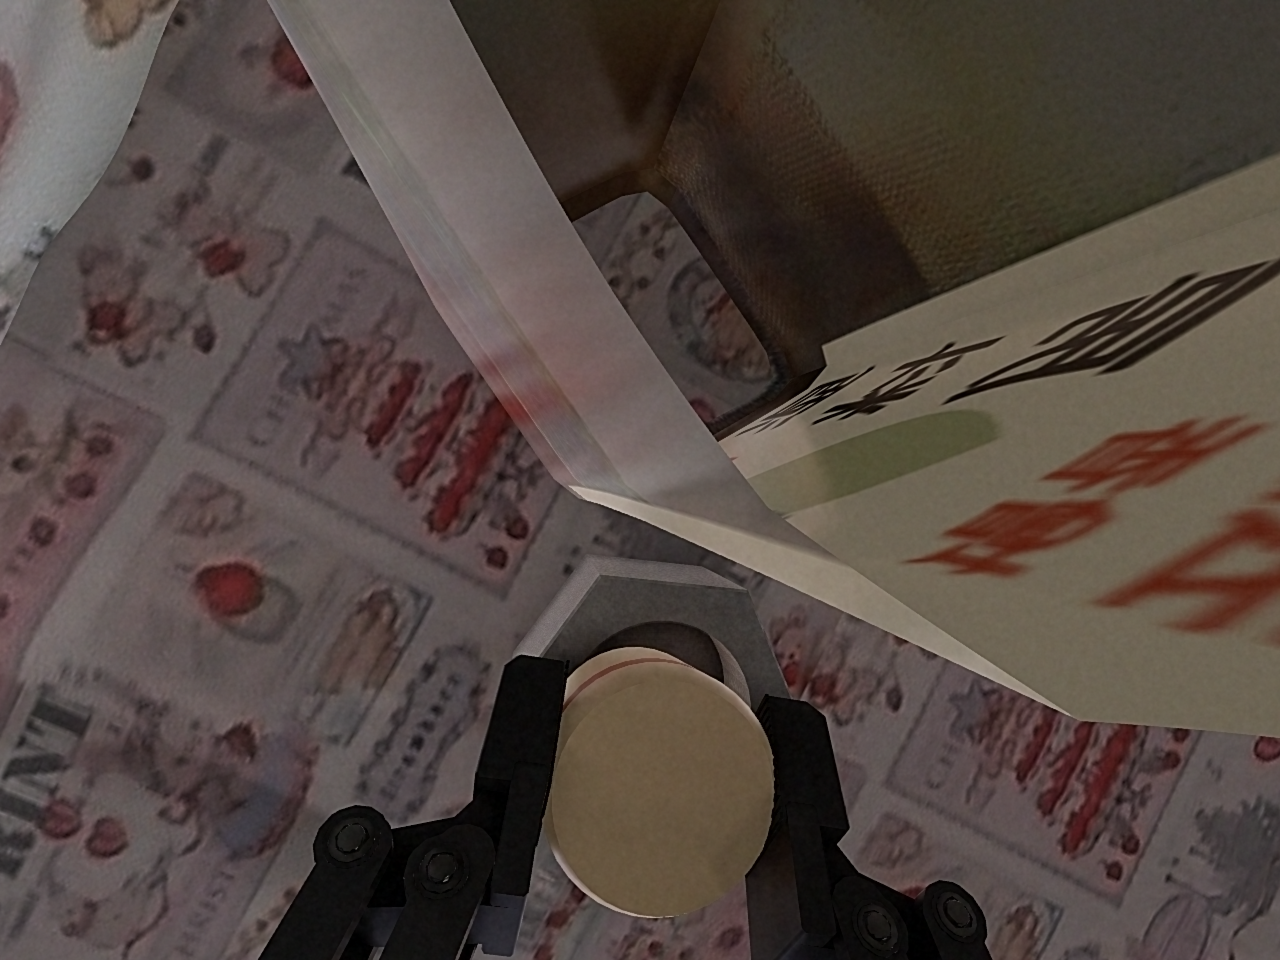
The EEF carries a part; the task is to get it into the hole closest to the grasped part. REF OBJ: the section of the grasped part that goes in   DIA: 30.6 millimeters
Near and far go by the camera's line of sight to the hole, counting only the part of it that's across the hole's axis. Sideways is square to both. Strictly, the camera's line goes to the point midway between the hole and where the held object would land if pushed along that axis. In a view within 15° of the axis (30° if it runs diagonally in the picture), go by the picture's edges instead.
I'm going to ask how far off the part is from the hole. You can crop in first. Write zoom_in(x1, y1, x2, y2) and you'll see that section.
zoom_in(430, 510, 850, 930)
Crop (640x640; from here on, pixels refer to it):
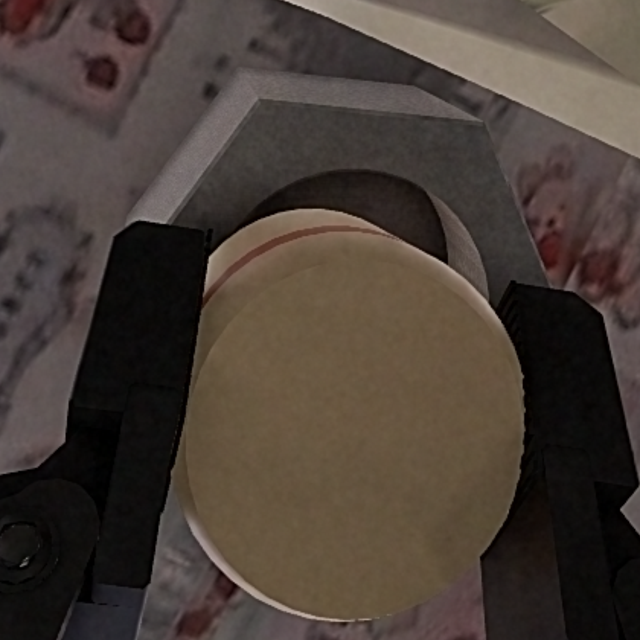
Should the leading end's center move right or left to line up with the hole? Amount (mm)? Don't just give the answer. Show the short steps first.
Leading end at (310, 346), hole at (349, 312)
Gap along the axis ≈ 6.3 mm
Pushed straight in, it lands at (303, 327)
Its miss has a component of 48.7 px left
Scale that way ≈ 8.62 px/mm
Offset = 48.7 / 8.62 = 5.6 mm
Final answer: 5.6 mm right
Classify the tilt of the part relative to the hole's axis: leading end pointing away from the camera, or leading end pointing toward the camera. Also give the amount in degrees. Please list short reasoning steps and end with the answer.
Leading end at (310, 346)
30 mm back along its center line: (353, 431)
If it were straight, that would be at (359, 479)
The difference has a component of 43.6 px toward the camera
At about 11.81 px/mm, that's 43.6 / 11.81 = 3.7 mm
Its rear end leans asin(3.7 / 30) = 7° that way, so its leading end points away from the camera
Final answer: 7 degrees away
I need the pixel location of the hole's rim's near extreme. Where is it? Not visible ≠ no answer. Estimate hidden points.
(292, 181)
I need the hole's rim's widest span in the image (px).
293
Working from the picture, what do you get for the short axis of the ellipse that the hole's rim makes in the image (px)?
278
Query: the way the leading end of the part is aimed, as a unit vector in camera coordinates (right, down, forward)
[-0.13, 0.13, 0.98]
